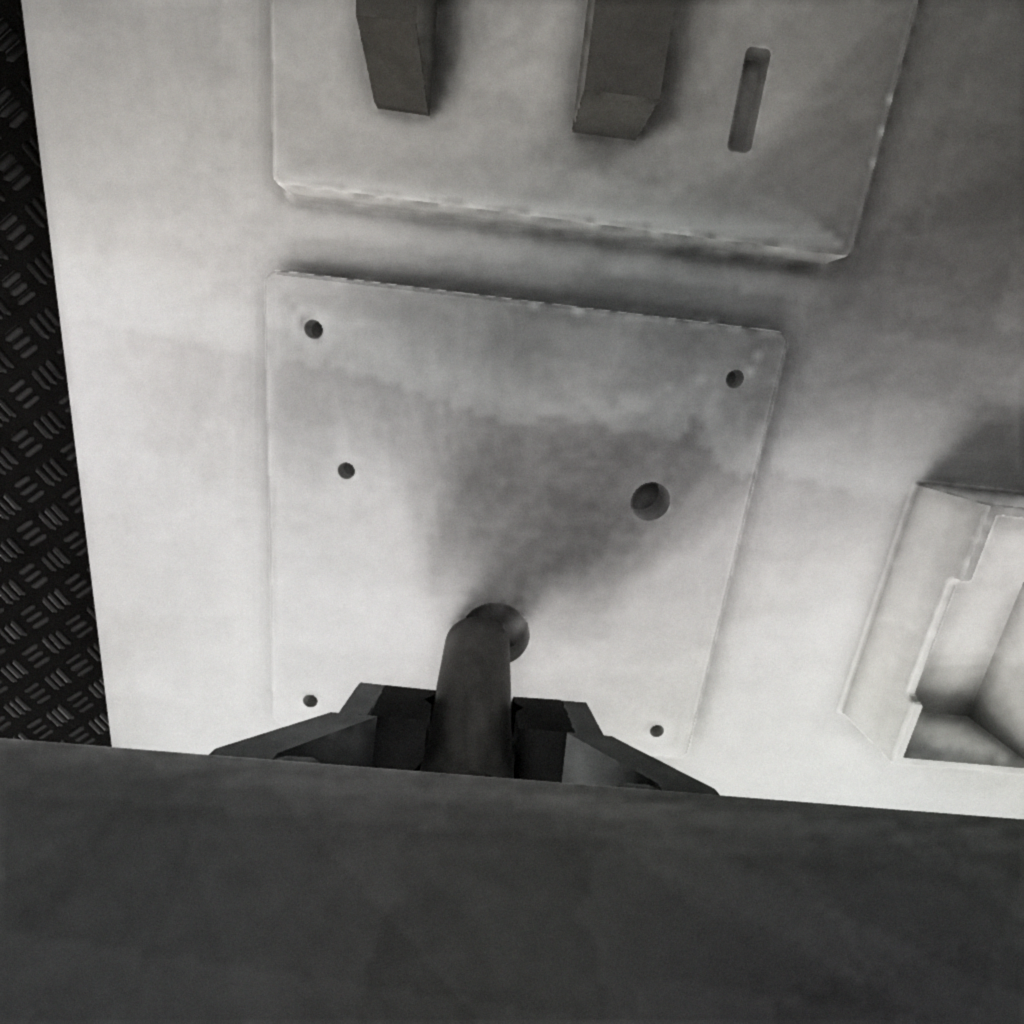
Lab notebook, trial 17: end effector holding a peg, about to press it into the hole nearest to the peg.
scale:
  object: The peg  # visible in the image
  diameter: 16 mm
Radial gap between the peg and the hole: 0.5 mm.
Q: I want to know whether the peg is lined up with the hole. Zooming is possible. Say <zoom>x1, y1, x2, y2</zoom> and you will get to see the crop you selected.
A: <zoom>360, 600, 620, 860</zoom>
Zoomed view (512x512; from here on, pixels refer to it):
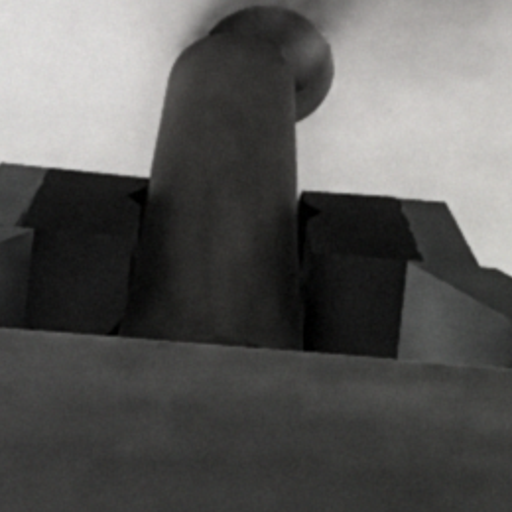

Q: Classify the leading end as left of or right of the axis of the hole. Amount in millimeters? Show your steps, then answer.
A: Leading end at [231, 87], hole at [266, 69]
Gap along the axis ≈ 0.7 mm
Pushed straight in, it lands at [231, 84]
Its miss has a component of 33.4 px left
Scale that way ≈ 7.92 px/mm
Offset = 33.4 / 7.92 = 4.2 mm
=> 4.2 mm left

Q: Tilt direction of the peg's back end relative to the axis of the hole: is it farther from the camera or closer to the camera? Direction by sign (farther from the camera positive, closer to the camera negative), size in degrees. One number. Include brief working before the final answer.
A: If it were straight, the peg would be seen about 31° from end-on
It's seen about 32° from end-on
Its back end leans 32 - 31 = 1° farther from the camera, so its leading end points closer to the camera
=> 1

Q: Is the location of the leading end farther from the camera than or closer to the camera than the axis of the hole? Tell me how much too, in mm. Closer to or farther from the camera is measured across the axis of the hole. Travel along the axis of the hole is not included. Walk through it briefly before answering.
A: Leading end at [231, 87], hole at [266, 69]
Gap along the axis ≈ 0.7 mm
Pushed straight in, it lands at [231, 84]
Its miss has a component of 17.9 px farther from the camera
Scale that way ≈ 7.07 px/mm
Offset = 17.9 / 7.07 = 2.5 mm
=> 2.5 mm farther

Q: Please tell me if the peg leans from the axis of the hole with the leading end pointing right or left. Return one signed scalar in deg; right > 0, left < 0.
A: -1

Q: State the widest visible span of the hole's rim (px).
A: 136

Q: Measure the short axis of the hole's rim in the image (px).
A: 122

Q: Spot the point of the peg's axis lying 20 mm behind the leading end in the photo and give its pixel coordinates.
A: [223, 188]

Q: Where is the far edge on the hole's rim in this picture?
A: [261, 129]

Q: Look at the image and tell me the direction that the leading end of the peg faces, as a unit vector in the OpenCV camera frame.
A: [-0.02, -0.29, 0.96]

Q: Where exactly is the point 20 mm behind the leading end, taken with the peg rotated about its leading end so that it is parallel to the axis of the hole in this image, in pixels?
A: [221, 185]
